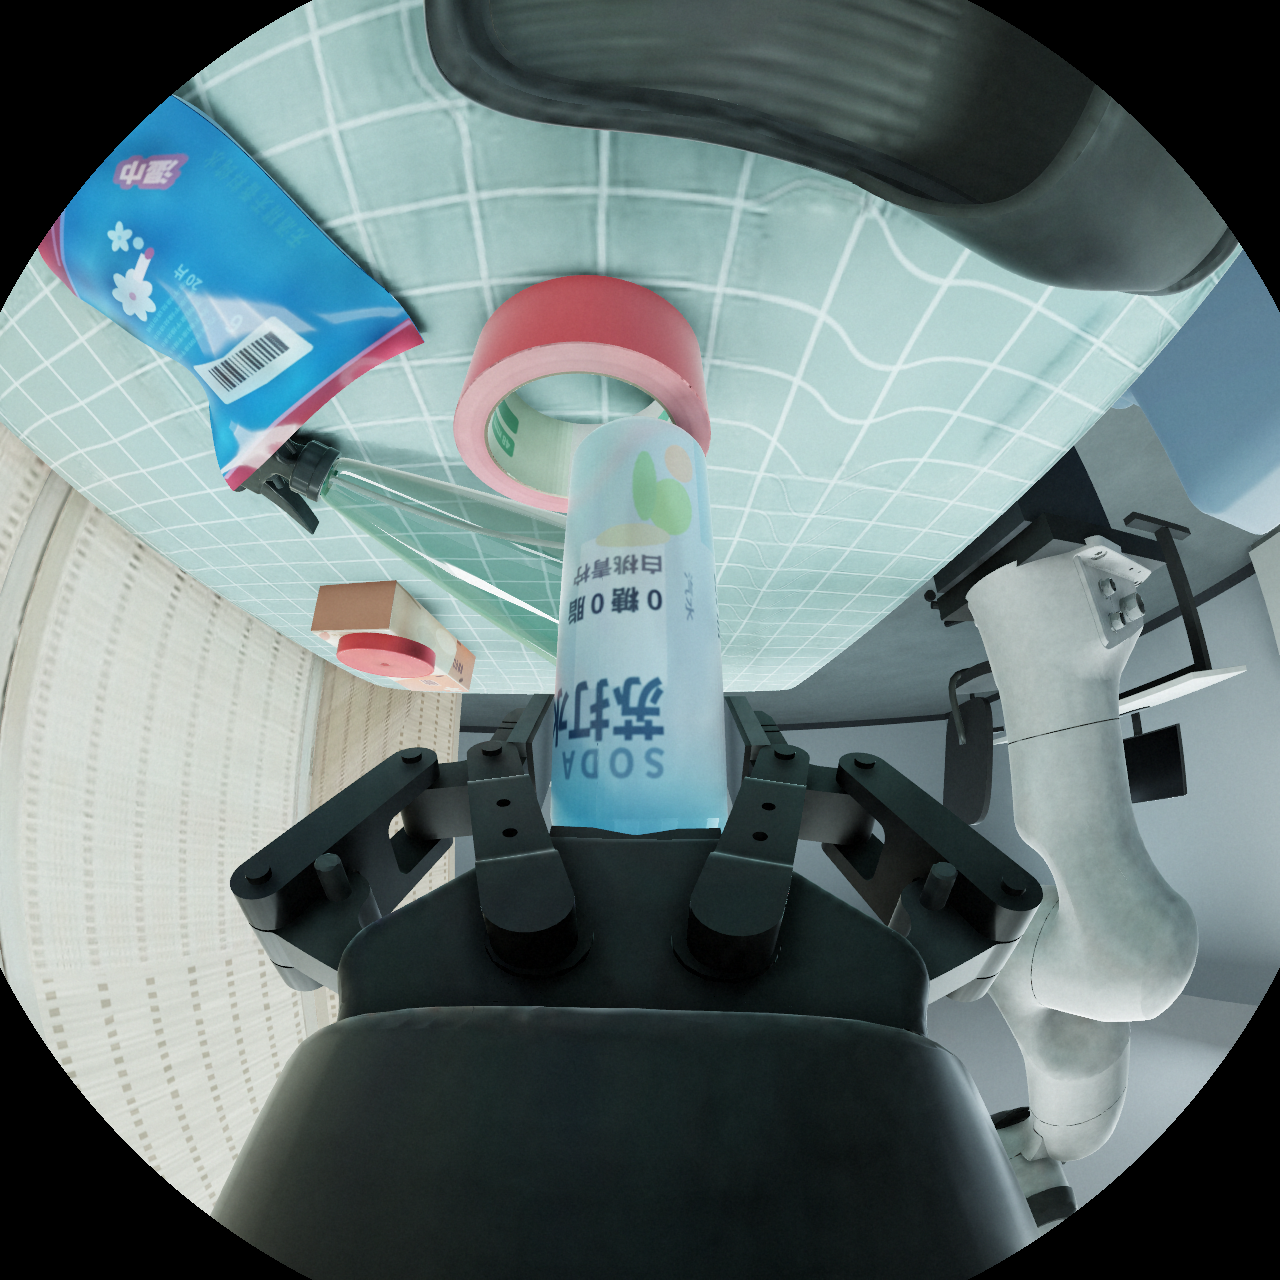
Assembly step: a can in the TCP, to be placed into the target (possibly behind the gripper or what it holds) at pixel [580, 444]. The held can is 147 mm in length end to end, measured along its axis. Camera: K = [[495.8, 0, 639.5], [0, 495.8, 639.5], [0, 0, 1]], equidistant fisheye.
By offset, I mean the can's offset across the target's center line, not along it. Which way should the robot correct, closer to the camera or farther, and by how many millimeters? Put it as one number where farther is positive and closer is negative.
-2 mm

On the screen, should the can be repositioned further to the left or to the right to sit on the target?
It should be repositioned further to the left.
